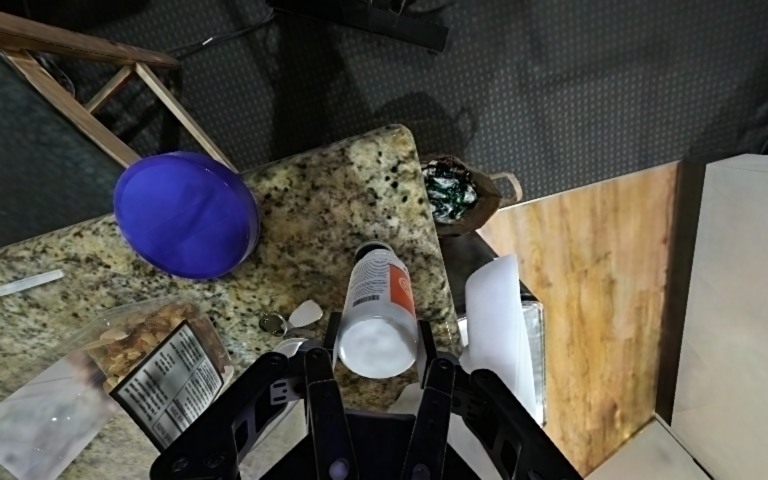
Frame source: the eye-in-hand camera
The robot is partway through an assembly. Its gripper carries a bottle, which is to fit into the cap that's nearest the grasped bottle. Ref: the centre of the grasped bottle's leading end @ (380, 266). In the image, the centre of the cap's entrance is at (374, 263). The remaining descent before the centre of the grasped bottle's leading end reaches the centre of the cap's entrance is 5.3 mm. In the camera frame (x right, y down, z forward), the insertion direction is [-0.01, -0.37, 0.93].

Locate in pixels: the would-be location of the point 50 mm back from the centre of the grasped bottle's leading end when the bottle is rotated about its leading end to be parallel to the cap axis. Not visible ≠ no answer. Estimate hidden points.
(380, 296)
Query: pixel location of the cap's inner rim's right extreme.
(394, 264)
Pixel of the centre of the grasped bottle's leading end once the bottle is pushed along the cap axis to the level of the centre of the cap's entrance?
(380, 264)
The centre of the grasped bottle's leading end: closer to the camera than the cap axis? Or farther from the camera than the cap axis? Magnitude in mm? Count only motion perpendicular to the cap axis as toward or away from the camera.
farther, 0.4 mm
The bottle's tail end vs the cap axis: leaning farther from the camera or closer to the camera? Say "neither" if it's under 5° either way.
neither
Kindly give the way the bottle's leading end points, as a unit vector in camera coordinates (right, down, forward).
[0.00, -0.39, 0.92]
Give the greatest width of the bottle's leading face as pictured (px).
39 px
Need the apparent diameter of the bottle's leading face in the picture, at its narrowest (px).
35 px
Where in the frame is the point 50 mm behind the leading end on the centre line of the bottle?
(379, 297)
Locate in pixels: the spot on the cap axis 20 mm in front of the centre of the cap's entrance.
(374, 273)
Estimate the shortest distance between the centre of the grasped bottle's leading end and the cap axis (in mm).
5.8 mm
